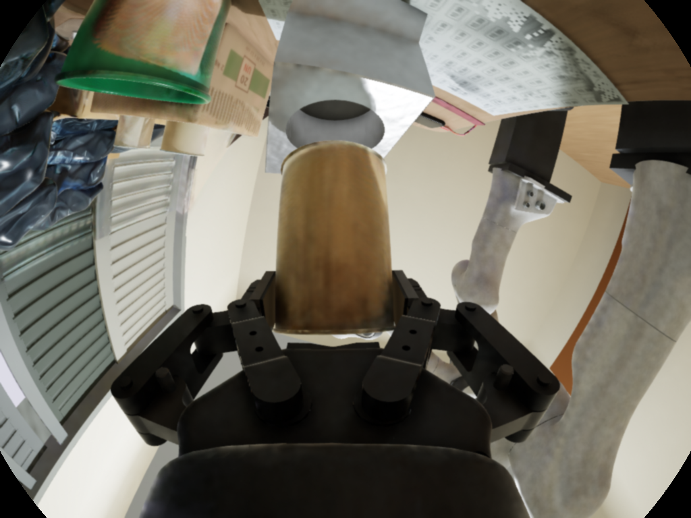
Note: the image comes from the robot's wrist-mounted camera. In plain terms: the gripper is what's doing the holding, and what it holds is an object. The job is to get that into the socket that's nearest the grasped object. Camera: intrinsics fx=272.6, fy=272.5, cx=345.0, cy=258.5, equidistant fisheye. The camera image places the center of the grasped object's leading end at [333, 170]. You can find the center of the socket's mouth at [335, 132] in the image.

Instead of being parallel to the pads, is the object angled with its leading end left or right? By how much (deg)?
left, 1 degree
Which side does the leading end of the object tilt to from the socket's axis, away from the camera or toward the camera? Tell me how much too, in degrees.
away, 1 degree
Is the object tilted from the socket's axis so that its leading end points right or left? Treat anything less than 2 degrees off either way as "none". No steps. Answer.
none
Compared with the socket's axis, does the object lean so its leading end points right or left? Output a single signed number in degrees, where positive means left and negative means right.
1
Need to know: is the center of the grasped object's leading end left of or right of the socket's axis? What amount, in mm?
left, 0.8 mm
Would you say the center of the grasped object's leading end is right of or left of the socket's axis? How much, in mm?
left, 0.8 mm
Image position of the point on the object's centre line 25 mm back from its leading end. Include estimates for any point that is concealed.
[334, 206]
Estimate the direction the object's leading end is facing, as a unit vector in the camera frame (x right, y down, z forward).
[-0.03, -0.98, 0.21]
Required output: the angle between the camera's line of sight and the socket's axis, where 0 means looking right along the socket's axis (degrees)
52 degrees
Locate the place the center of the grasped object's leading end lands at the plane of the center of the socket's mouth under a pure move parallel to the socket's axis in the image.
[334, 132]
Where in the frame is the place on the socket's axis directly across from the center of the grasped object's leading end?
[335, 170]
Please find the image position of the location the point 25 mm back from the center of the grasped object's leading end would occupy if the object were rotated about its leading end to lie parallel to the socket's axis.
[333, 206]
